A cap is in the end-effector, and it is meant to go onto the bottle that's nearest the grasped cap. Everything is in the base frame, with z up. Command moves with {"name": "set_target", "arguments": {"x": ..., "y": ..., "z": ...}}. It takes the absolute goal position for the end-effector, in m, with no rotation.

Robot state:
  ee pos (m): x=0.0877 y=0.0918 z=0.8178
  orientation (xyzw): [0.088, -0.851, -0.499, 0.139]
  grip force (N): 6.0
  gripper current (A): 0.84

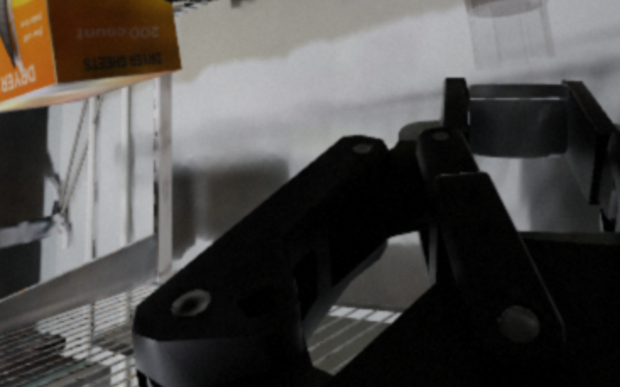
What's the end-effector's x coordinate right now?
0.0877 m
